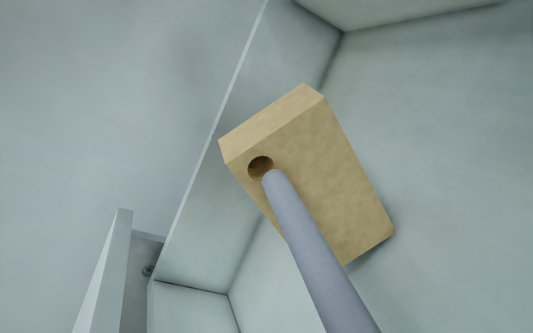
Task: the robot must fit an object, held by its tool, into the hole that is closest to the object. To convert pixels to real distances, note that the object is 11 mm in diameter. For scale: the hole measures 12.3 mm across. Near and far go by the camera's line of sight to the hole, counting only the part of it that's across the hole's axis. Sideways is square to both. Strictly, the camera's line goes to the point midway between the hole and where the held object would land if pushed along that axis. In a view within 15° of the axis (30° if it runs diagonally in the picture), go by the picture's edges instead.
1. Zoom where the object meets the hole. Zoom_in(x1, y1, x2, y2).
zoom_in(210, 130, 310, 230)
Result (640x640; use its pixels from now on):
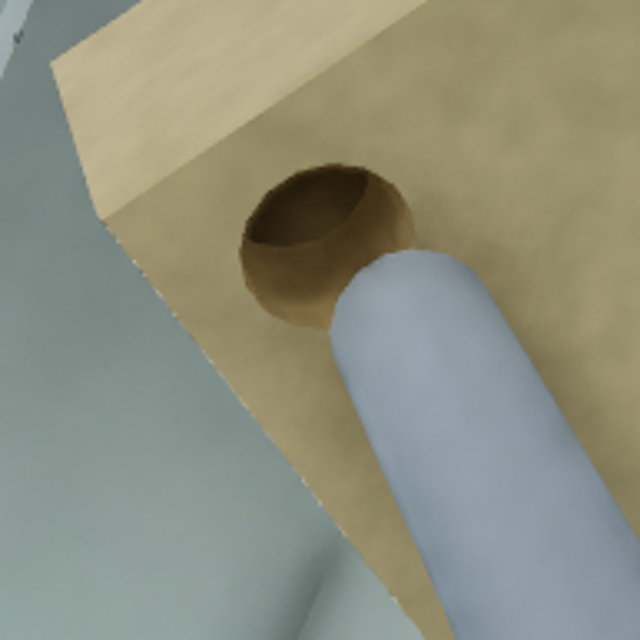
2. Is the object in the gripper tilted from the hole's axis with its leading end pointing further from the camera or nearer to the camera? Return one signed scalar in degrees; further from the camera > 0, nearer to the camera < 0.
0.7
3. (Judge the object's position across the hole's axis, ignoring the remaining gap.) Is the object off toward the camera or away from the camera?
away from the camera
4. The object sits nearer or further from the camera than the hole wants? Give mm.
Further, 4 mm.
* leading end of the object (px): (405, 313)
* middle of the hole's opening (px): (328, 247)
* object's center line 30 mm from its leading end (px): (530, 555)
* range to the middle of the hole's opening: 15.4 cm
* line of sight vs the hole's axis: 28.3°
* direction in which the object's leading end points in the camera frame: [-0.21, -0.41, 0.89]
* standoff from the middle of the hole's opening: 6 mm
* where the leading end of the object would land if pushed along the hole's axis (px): (383, 272)
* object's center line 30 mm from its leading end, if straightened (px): (539, 557)
